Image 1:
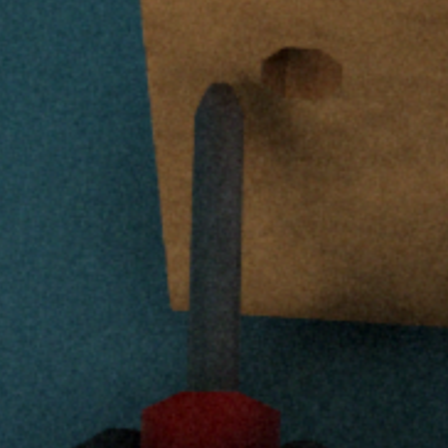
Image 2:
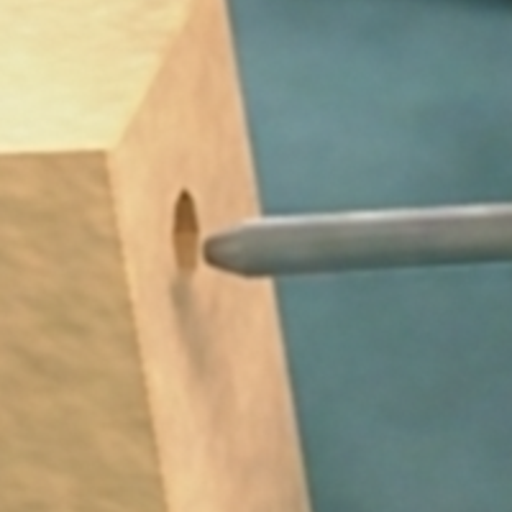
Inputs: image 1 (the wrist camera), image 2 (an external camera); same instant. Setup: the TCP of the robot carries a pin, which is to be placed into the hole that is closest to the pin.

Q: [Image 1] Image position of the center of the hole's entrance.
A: x=301, y=73
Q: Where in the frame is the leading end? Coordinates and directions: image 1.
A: x=220, y=87
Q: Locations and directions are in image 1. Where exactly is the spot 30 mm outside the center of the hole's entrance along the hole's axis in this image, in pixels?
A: x=282, y=326
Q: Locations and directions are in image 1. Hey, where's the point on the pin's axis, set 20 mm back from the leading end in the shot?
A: x=216, y=257
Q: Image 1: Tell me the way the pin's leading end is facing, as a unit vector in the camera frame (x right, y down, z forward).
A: [0.01, -0.94, 0.33]
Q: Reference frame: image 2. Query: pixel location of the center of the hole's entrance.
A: x=186, y=236
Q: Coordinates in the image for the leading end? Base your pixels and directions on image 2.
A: x=204, y=252
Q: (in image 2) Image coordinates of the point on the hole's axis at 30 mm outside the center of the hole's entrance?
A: x=504, y=226
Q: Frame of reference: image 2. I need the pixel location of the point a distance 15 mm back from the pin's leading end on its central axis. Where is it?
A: x=366, y=243
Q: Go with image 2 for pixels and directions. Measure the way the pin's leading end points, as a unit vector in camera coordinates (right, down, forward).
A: [-0.96, 0.05, 0.26]
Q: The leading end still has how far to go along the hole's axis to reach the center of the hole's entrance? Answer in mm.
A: 4.1 mm
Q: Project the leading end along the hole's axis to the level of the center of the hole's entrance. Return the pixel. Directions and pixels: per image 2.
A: x=160, y=253
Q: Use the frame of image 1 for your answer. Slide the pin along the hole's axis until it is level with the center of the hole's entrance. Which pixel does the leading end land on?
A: x=223, y=54
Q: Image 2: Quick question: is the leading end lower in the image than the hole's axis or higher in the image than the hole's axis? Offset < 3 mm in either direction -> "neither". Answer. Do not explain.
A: neither
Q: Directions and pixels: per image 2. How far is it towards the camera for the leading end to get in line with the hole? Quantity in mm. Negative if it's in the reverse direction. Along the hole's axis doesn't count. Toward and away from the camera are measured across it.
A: -8.4
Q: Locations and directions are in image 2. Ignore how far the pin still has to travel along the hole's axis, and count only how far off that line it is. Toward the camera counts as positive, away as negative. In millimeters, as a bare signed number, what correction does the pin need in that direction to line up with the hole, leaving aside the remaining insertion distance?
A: -8.4
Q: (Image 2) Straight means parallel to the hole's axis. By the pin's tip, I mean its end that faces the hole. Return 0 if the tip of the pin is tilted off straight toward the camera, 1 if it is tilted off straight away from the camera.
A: 0
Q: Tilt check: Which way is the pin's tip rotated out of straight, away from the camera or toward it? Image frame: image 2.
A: The tip is rotated 3° toward the camera.
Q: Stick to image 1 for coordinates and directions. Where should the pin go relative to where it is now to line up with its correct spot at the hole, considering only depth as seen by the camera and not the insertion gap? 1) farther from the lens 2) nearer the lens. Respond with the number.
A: 1
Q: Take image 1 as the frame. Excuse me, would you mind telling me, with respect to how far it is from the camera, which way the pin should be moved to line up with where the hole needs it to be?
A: Farther from the camera
